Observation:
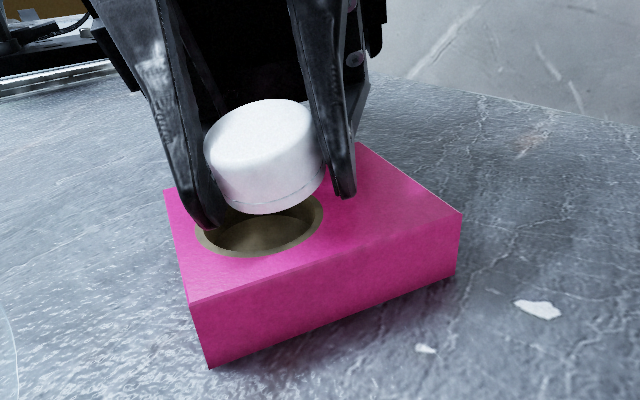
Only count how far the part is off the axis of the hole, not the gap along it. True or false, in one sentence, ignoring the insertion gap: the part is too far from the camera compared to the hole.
True, it is too far from the camera.
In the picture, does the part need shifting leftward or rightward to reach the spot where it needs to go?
It needs shifting leftward.
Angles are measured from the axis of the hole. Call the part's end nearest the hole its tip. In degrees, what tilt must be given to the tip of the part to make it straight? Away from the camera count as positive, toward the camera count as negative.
-11°
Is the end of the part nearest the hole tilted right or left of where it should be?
right
